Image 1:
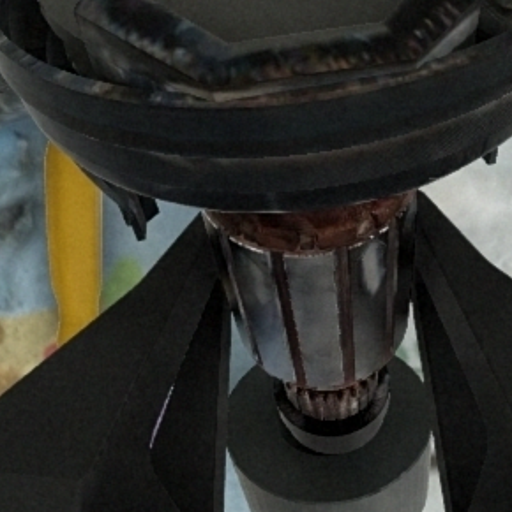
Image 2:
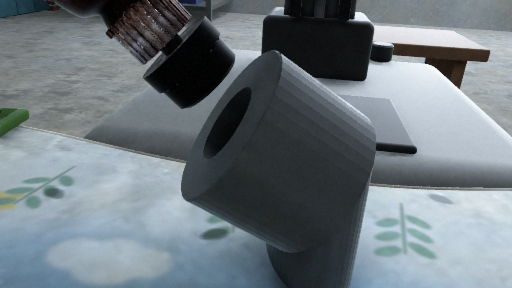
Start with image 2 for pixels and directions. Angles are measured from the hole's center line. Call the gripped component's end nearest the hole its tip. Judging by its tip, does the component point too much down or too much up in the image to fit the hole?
down
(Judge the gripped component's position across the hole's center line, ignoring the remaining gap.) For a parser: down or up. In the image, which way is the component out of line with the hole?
up
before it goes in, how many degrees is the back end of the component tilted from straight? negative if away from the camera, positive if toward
+2°
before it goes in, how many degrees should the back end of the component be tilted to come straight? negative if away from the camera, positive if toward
-2°
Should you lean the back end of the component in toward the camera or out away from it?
away
